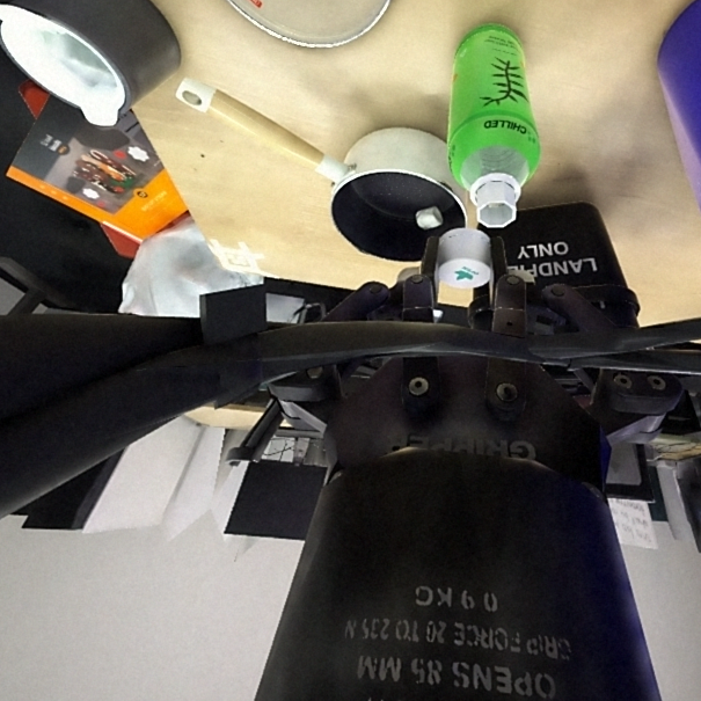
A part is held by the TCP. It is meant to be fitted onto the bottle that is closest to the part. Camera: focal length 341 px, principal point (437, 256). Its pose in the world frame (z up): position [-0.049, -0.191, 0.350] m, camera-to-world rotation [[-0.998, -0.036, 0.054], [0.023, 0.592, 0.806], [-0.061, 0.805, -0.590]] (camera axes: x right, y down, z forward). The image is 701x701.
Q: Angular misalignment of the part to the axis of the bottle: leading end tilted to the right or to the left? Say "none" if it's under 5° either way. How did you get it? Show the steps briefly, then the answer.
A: Leading end at (464, 244)
20 mm back along its center line: (464, 274)
If it were straight, that would be at (464, 273)
The difference has a component of 0.2 px to the right
At about 1.88 px/mm, that's 0.2 / 1.88 = 0.1 mm
Its rear end leans asin(0.1 / 20) = 0° that way
Answer: none
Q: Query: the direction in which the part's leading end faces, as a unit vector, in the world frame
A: [0.01, -0.01, -1.00]
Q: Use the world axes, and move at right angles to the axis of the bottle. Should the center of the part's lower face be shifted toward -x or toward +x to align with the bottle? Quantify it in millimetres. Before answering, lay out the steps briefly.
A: Move to the right ≈ 18.6 mm, along [-1.00, -0.09, 0.00]
Move further from the camera ≈ 3.7 mm, along [-0.09, 1.00, 0.00]
x: 18.6 × -1.0 + 3.7 × -0.09 = -18.9 mm
Answer: -x, 18.9 mm
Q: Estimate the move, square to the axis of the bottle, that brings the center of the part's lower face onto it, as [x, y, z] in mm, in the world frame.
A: [-18.9, 2.0, 0.0]
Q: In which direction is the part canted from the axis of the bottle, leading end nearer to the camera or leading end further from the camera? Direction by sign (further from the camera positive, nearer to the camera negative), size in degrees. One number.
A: -1
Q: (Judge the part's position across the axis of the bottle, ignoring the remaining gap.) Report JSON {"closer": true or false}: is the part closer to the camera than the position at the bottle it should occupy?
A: {"closer": true}
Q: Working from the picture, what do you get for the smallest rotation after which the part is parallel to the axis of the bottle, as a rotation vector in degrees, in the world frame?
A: [1, 0, 0]
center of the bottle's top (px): (496, 214)
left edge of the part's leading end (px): (438, 245)
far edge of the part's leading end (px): (466, 259)
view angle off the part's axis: 52°
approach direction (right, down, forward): [0.06, -0.81, 0.59]
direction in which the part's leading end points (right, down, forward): [0.05, -0.81, 0.58]
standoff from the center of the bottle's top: 25.9 mm
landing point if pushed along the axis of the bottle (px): (465, 211)
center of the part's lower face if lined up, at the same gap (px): (497, 247)
